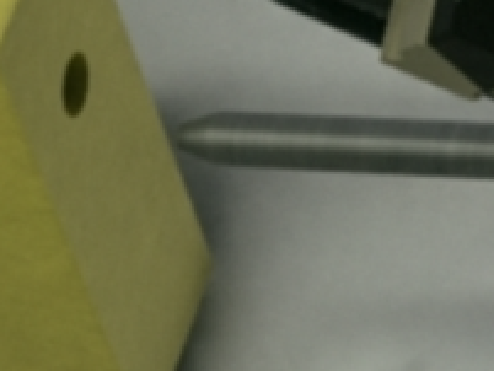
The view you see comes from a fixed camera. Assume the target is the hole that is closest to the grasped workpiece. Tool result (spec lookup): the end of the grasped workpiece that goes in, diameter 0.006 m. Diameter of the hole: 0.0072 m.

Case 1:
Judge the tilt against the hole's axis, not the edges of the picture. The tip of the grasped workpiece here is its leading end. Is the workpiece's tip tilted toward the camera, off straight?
No.
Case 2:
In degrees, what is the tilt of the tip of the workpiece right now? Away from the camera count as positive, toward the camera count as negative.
+6°
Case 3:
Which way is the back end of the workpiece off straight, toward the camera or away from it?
Toward the camera, by 6°.
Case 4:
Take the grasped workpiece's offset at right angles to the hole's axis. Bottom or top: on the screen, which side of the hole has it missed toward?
bottom
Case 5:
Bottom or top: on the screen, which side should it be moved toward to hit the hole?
top
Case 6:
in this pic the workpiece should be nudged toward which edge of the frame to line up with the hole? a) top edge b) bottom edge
a
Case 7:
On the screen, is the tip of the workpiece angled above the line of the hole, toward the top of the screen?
No
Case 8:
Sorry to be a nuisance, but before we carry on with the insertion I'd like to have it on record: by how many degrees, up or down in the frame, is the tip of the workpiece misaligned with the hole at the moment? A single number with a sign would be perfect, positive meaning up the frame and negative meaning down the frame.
-3°
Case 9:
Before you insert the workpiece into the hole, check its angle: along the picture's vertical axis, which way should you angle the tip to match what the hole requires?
Up
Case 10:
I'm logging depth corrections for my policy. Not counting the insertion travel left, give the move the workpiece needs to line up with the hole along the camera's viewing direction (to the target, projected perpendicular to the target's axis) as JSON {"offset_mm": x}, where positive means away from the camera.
{"offset_mm": 2.5}
